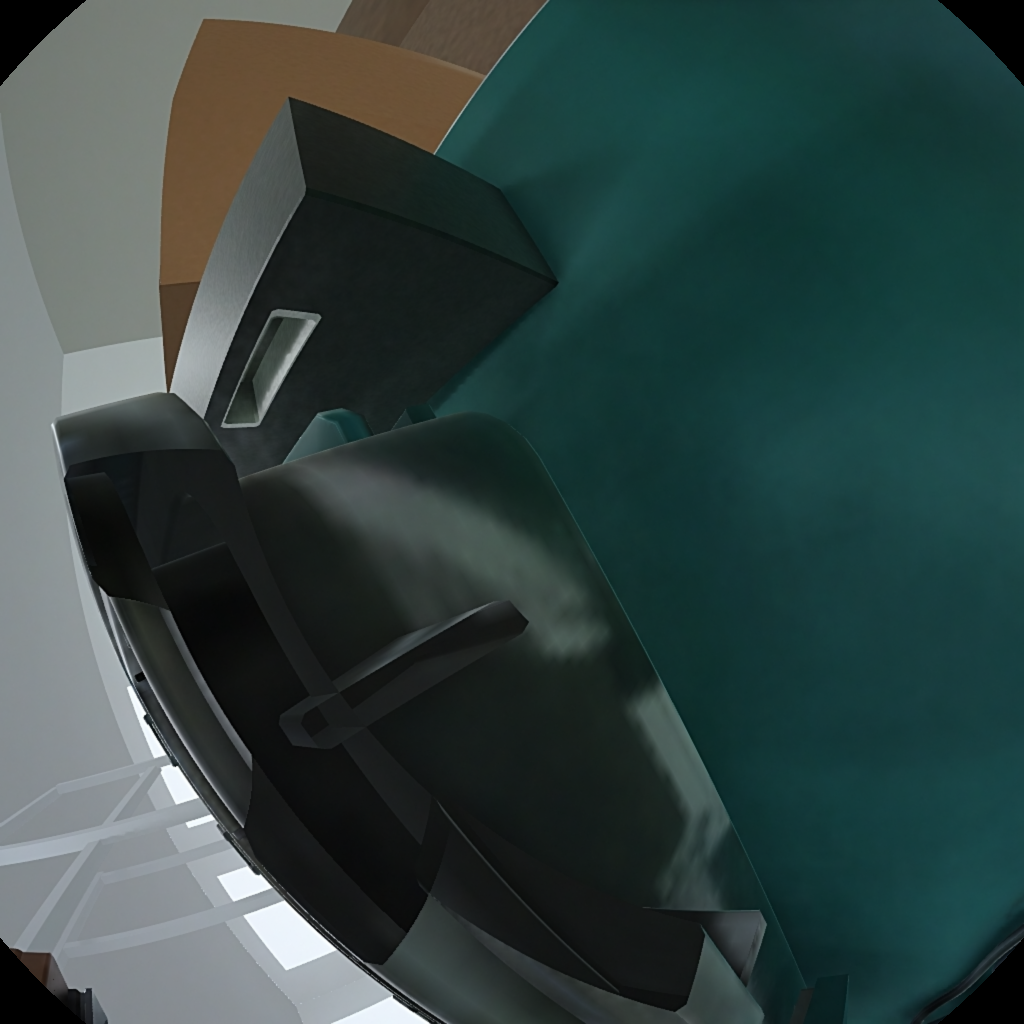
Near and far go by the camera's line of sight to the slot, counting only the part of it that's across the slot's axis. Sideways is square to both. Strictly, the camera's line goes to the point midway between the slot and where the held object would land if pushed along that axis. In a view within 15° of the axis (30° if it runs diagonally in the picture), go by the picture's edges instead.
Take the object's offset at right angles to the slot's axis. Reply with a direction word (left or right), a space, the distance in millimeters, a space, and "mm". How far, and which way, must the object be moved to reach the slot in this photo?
left 5.0 mm
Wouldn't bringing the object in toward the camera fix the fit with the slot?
Yes
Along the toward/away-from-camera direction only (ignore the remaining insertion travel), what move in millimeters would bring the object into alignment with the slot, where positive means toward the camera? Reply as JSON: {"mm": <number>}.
{"mm": 4.9}
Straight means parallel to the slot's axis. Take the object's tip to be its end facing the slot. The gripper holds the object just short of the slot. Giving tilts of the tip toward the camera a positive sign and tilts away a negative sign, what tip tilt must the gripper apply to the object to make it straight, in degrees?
-6°
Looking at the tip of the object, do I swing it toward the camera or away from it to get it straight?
Away
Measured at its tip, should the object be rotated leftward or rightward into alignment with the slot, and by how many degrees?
Rightward, 10°
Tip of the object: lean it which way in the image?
Right
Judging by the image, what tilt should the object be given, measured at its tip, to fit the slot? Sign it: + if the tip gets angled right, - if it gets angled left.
10°
